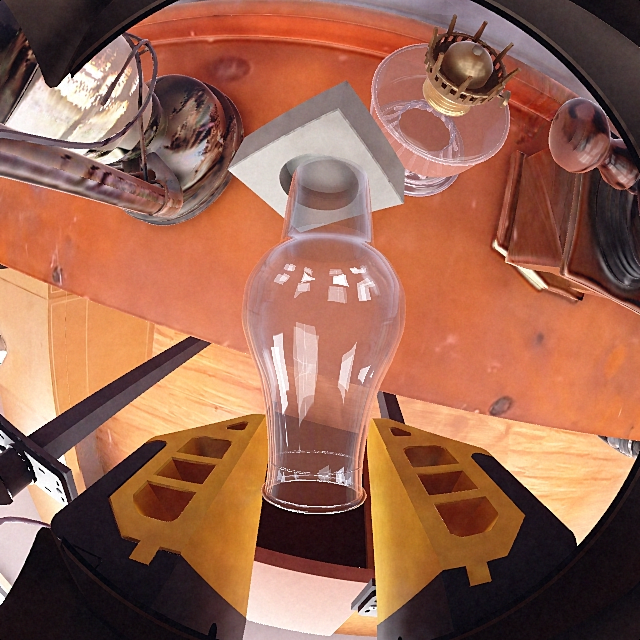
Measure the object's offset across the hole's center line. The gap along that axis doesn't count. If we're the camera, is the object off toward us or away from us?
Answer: toward us
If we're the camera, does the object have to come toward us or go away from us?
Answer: away from us
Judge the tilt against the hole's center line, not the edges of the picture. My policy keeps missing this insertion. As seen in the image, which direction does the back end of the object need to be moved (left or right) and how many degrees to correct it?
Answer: Left, 8.4 degrees
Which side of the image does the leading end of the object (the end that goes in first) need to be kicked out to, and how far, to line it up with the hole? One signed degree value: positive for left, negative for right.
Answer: -8.4°
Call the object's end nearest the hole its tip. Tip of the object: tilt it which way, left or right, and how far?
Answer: 8.4° to the right
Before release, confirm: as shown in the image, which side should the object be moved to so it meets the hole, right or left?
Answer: Left
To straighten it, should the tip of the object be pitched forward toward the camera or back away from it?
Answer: The tip should be pitched back away from the camera.
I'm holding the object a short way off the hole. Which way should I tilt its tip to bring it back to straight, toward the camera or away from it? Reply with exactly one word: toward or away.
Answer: away
